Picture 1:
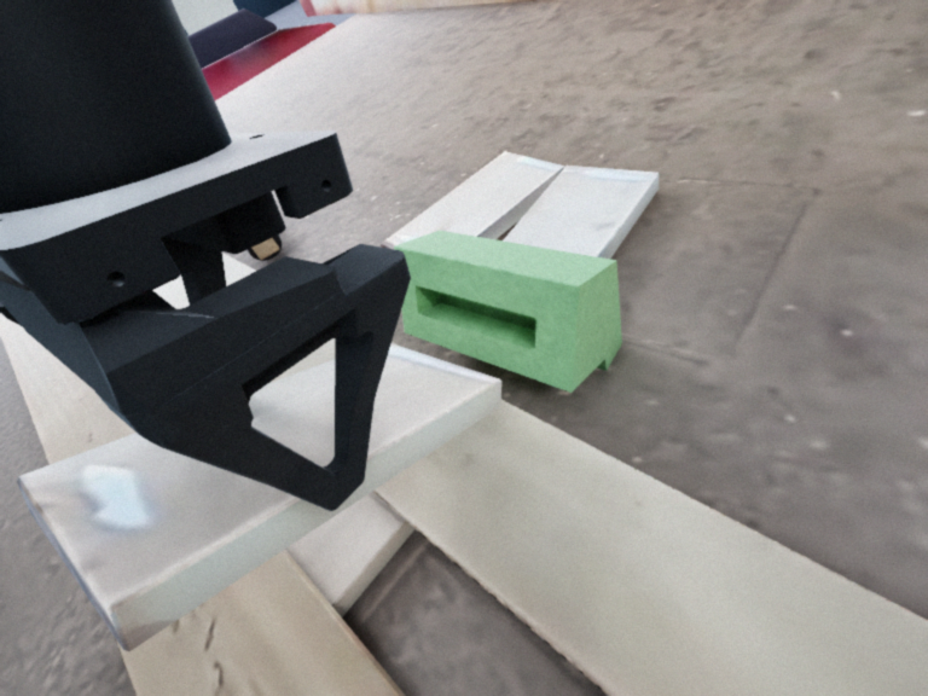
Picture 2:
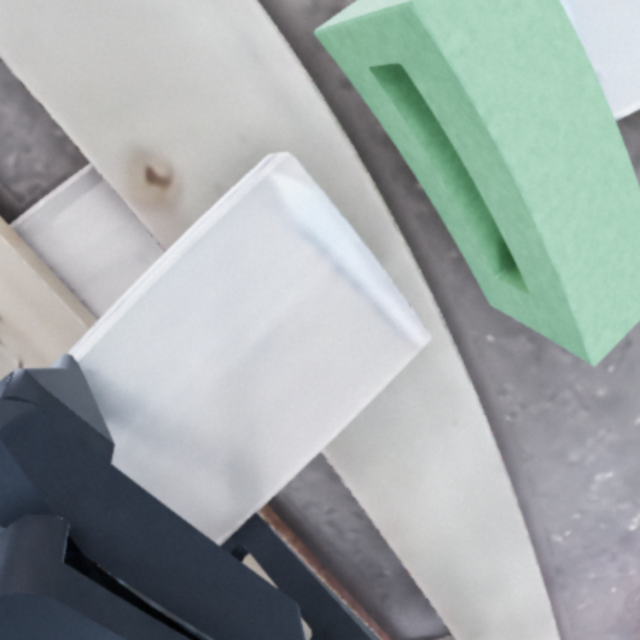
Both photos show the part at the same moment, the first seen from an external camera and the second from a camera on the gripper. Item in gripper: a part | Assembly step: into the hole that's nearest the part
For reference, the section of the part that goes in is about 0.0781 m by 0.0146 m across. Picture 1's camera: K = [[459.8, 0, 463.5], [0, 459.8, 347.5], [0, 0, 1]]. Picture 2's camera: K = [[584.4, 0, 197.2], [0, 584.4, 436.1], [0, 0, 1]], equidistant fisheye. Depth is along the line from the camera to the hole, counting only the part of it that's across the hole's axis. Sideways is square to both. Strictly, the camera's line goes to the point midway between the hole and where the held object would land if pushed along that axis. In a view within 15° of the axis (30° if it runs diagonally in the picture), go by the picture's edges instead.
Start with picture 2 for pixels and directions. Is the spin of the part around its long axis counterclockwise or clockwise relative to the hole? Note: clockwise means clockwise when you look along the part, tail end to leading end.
Counterclockwise

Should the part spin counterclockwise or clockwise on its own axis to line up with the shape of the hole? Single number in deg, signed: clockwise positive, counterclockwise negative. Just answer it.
+1.5

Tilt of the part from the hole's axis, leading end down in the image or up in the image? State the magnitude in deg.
Up, 4.0°

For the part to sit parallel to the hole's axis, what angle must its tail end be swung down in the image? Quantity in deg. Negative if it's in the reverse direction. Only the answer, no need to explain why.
-4.0

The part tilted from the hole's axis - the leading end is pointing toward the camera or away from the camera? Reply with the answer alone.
Away

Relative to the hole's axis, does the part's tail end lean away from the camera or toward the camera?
Toward

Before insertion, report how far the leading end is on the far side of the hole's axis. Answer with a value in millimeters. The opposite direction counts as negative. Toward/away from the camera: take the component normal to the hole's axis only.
+17.3

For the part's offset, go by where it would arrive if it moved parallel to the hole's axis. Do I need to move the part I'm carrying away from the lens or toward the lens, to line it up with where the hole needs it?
I need to move it toward the lens.

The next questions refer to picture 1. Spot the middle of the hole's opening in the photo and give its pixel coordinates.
(470, 315)

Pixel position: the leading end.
(439, 370)

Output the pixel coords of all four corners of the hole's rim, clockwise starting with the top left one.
(415, 285), (536, 318), (535, 351), (418, 313)

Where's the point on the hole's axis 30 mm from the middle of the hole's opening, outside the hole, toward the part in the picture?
(433, 337)

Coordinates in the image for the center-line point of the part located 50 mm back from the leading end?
(363, 408)

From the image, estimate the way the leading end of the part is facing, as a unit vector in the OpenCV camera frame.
[0.62, -0.29, 0.73]

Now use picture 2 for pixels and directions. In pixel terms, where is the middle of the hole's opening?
(459, 183)

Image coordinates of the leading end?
(361, 247)

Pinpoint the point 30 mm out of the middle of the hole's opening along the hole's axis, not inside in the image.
(386, 246)

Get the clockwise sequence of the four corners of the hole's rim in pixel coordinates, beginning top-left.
(367, 67), (400, 62), (530, 295), (496, 278)

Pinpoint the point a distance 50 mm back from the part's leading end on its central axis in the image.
(248, 360)

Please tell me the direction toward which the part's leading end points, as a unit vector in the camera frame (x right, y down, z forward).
[0.70, -0.71, -0.11]

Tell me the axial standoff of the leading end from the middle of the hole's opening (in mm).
32.0 mm

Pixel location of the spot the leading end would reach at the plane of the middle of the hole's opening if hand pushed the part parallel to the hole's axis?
(433, 185)

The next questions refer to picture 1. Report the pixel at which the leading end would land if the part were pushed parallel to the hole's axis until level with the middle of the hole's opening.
(477, 345)

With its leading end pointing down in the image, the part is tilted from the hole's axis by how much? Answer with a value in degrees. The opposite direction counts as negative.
+5.4

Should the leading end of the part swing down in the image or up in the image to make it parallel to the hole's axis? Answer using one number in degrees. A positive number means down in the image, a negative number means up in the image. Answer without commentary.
-5.4
